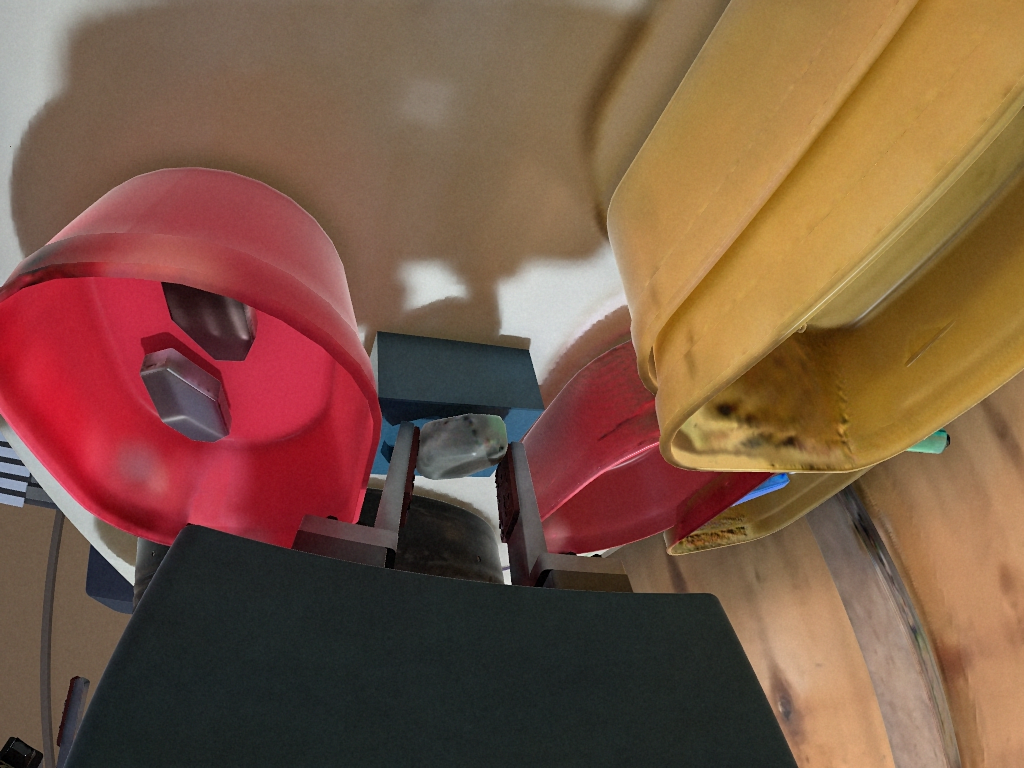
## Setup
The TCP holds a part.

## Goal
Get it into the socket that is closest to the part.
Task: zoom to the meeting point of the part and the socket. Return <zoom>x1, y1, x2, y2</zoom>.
<zoom>340, 300, 640, 600</zoom>
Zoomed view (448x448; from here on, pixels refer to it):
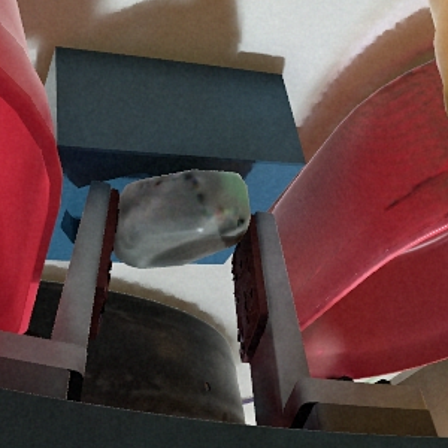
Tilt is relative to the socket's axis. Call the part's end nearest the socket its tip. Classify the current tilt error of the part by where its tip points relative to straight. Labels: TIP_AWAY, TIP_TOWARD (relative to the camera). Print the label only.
TIP_TOWARD
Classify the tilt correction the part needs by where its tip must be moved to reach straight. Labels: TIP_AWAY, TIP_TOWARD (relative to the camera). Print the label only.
TIP_AWAY
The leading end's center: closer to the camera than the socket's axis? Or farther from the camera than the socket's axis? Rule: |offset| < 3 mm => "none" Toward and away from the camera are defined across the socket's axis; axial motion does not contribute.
closer
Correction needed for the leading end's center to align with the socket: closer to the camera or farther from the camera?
farther
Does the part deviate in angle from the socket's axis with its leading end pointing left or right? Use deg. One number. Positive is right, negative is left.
2.2
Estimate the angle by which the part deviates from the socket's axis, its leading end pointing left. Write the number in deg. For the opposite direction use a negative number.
-2.2
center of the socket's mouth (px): (121, 214)
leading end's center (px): (173, 192)
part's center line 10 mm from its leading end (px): (177, 227)
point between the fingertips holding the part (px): (177, 225)
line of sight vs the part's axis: 71.9 degrees
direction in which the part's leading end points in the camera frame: [-0.13, -0.91, 0.39]
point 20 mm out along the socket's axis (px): (128, 275)
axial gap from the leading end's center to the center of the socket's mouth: 6 mm
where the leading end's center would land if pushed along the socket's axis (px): (171, 173)
